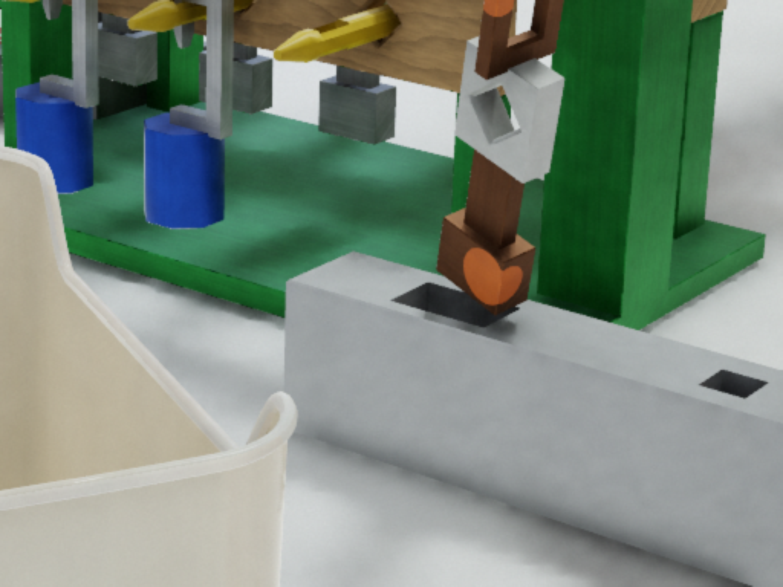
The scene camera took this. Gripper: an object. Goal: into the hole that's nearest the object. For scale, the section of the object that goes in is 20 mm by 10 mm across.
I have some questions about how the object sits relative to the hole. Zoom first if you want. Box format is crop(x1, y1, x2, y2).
crop(240, 20, 670, 450)
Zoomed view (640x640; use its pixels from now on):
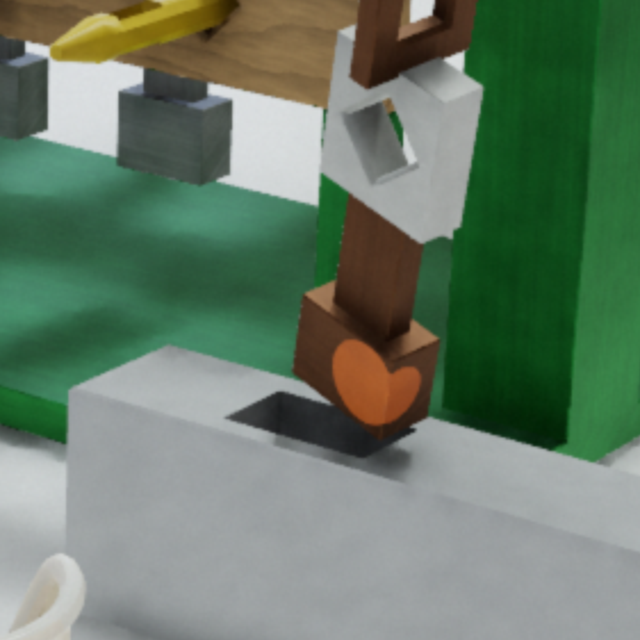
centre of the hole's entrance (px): (320, 423)
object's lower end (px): (358, 395)
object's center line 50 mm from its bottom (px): (401, 118)
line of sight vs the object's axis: 53°
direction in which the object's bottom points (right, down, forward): [-0.10, 0.78, 0.62]
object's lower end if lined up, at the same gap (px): (322, 382)
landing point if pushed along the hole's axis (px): (356, 437)
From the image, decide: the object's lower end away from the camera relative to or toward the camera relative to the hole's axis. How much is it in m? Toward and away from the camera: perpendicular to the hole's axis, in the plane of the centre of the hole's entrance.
toward, 0.0050 m
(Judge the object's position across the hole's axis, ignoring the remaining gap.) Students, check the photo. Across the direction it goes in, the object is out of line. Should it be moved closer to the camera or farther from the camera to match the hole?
Farther
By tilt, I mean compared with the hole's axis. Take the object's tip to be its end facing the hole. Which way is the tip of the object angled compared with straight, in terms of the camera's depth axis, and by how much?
Away from the camera, 17°
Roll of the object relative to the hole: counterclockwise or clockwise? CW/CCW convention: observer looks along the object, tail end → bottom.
clockwise
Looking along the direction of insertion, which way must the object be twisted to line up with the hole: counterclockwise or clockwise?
counterclockwise
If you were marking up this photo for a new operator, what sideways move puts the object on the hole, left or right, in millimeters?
Left, 5.6 mm
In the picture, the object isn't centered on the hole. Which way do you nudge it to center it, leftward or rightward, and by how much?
Leftward, 5.6 mm
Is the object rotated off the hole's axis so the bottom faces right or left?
left
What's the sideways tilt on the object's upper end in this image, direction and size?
Right, 4°
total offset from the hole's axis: 0.0075 m
